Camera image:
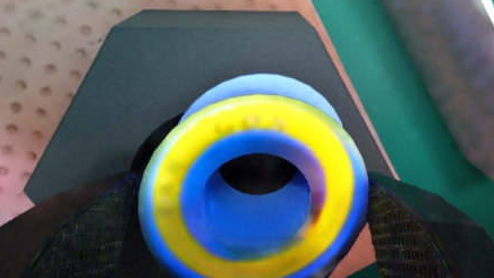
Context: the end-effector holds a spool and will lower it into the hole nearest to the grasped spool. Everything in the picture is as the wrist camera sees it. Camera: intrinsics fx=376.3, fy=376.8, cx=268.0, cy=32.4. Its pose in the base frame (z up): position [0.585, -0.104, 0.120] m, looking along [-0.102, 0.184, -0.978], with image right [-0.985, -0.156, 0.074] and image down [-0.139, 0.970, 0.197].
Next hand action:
Shift the spool 10.6 mm to the left and 9.3 mm further from the camera. Then guide it straight in.

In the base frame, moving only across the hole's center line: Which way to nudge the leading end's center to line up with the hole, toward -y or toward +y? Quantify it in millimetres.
10.6 mm +y

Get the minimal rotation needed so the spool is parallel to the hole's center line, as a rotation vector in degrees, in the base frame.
[-1, 0, 0]

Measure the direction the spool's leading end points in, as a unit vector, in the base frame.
[-0.01, 0.02, -1.00]
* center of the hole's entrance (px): (216, 187)
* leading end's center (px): (259, 156)
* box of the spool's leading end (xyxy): [170, 72, 345, 233]
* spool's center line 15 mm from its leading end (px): (262, 192)
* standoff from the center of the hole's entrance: 1.7 mm
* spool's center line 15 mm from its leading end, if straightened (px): (262, 193)
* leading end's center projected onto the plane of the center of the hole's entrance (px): (259, 152)
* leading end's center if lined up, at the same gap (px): (216, 191)
